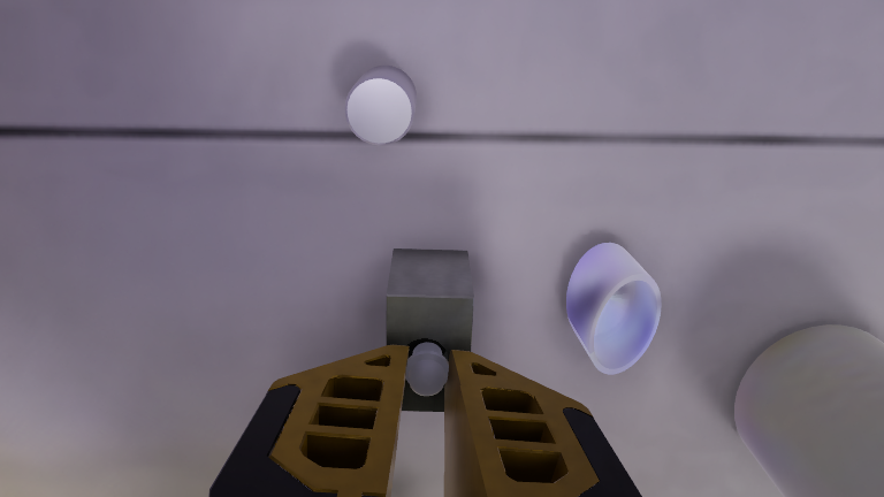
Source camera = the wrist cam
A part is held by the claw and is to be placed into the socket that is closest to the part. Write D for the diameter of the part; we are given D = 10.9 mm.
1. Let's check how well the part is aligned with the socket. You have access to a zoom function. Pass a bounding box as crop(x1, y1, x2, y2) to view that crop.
crop(370, 270, 490, 390)
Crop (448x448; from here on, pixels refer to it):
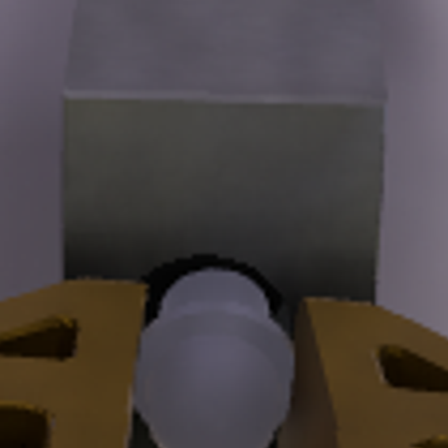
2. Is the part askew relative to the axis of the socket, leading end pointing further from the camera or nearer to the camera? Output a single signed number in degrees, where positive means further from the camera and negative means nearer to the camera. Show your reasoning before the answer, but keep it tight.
Leading end at (214, 315)
10 mm back along its center line: (213, 409)
If it were straight, that would be at (213, 395)
The difference has a component of 14.5 px further from the camera
At about 13.8 px/mm, that's 14.5 / 13.8 = 1.1 mm
Its back end leans asin(1.1 / 10) = 6° that way, so its leading end points nearer to the camera
=> -6
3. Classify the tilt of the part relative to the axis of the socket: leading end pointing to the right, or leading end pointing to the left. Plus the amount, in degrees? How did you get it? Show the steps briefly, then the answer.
Leading end at (214, 315)
10 mm back along its center line: (213, 409)
If it were straight, that would be at (213, 395)
The difference has a component of 0.7 px to the left
At about 15.77 px/mm, that's 0.7 / 15.77 = 0.0 mm
Its back end leans asin(0.0 / 10) = 0° that way
=> 0 degrees
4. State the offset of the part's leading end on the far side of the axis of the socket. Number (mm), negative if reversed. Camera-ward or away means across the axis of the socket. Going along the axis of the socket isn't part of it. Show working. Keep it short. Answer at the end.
Leading end at (214, 315), socket at (204, 333)
Gap along the axis ≈ 0.6 mm
Pushed straight in, it lands at (215, 310)
Its miss has a component of 22.2 px nearer to the camera
Scale that way ≈ 13.15 px/mm
Offset = 22.2 / 13.15 = 1.7 mm
=> -1.7
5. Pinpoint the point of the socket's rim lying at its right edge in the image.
(291, 334)
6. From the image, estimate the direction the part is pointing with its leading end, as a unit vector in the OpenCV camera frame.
[-0.01, -0.45, 0.89]
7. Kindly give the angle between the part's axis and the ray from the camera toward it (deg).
36 degrees
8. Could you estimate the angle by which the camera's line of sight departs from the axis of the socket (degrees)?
30 degrees
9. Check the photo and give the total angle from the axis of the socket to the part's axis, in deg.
6 degrees
